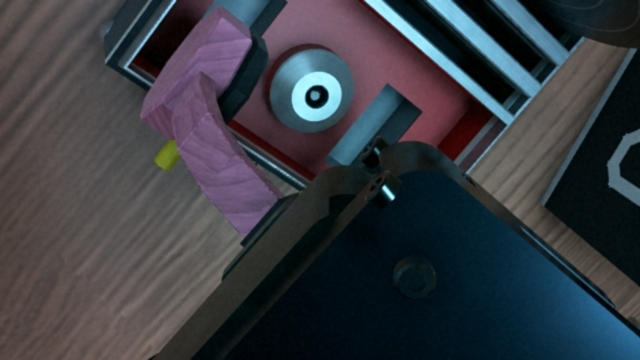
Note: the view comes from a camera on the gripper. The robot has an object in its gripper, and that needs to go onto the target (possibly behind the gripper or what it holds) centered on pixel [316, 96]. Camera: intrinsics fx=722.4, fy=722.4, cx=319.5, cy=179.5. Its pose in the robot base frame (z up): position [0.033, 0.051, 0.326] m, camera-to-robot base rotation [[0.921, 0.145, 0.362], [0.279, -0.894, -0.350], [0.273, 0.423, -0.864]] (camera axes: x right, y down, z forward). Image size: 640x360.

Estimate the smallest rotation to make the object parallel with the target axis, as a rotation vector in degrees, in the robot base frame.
[-2, 8, 0]
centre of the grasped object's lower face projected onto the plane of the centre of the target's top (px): (279, 105)
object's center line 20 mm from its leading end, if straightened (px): (308, 148)
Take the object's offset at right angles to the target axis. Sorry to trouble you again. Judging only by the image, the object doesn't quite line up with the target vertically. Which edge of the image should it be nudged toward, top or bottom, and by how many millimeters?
Top, 2.3 mm
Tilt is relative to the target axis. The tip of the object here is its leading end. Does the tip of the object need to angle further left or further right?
Further left
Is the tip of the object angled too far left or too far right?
Too far right
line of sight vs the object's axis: 22°
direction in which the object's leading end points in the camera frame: [-0.14, -0.42, 0.90]
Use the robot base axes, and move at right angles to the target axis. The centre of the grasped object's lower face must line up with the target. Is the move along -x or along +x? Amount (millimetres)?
+x, 15.0 mm
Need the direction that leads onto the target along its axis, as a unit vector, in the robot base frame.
[0.00, 0.00, -1.00]
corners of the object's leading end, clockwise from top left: (199, 20), (410, 184), (376, 220), (164, 65)
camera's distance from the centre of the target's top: 31.1 cm
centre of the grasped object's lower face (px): (294, 128)
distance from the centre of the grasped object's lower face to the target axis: 16.6 mm
